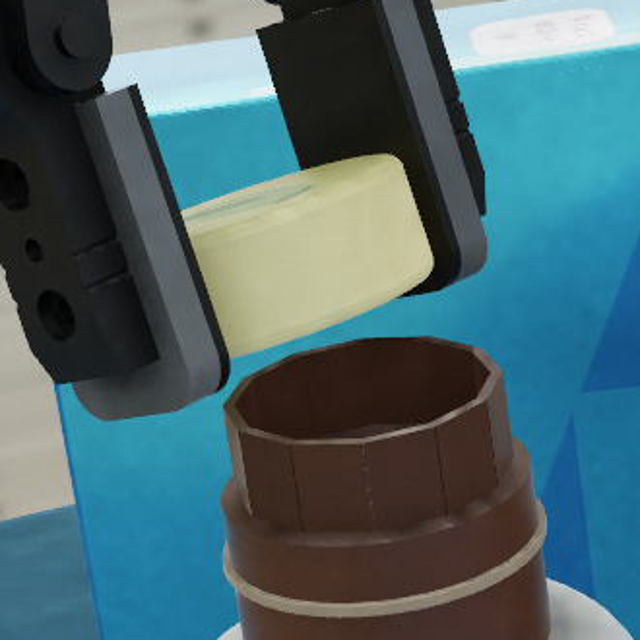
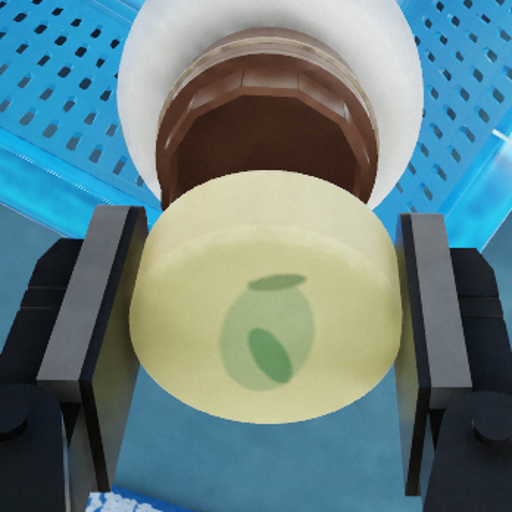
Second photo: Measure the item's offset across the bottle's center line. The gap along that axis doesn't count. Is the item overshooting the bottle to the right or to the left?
right
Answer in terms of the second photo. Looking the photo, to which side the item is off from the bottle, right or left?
Right
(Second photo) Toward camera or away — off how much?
11 mm away from the camera.
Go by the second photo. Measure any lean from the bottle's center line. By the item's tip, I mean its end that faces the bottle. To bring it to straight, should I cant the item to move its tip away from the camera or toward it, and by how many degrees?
Tip away from the camera, 16°
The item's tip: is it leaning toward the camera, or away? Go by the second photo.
toward
